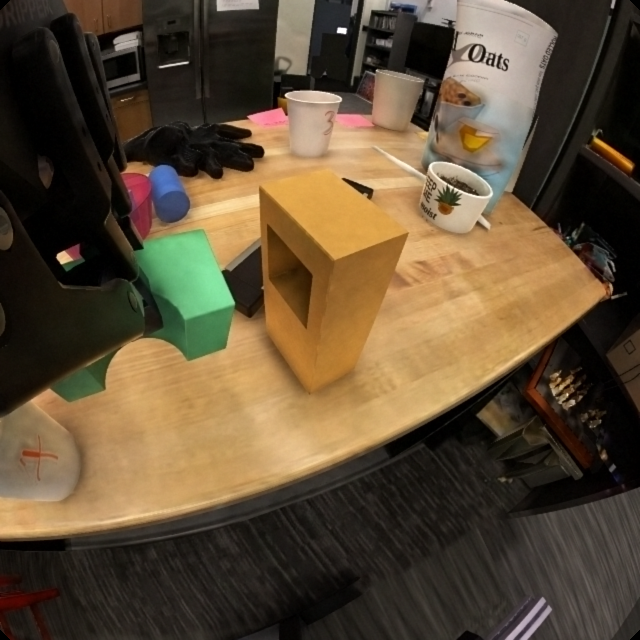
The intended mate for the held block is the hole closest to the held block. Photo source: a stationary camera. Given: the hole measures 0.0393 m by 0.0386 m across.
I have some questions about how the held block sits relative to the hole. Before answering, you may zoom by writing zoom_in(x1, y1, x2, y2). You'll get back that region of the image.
zoom_in(100, 80, 410, 390)
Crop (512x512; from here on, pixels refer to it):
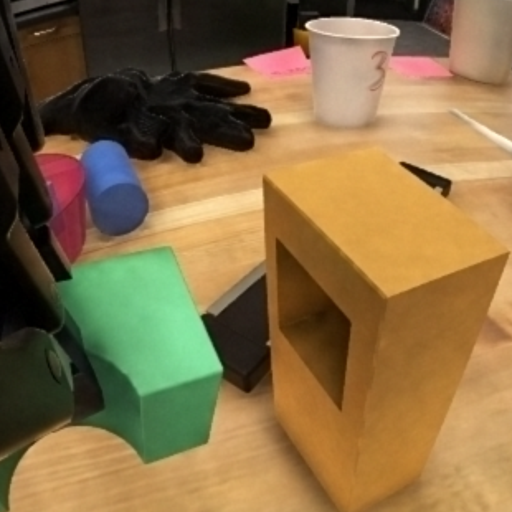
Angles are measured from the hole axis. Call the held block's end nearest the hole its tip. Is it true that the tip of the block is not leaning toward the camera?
Yes
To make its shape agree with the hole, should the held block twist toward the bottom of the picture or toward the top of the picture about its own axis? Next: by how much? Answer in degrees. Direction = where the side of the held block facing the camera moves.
Up, 12°
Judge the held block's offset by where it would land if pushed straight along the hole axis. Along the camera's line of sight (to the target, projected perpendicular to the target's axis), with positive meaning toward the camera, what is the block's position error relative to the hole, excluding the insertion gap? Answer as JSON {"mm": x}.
{"mm": 9.3}
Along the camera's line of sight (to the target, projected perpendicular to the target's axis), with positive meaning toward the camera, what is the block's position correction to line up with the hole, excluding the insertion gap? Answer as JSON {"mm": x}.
{"mm": -9.3}
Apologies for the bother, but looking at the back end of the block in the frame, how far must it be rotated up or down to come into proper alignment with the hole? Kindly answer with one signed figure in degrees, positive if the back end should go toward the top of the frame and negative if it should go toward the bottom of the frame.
-8°
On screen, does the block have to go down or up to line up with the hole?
Down
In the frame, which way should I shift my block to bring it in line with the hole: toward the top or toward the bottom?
bottom
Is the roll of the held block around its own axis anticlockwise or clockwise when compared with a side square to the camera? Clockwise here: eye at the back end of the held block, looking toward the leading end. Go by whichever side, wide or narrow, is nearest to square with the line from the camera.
Anticlockwise
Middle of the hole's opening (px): [308, 325]
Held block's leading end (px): [189, 348]
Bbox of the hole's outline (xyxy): [275, 235, 351, 412]
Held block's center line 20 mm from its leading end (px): [112, 369]
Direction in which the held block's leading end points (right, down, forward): [0.81, -0.28, 0.52]
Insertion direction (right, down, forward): [0.82, -0.41, 0.39]
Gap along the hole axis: 35.2 mm
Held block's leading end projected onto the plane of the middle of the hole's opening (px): [311, 298]
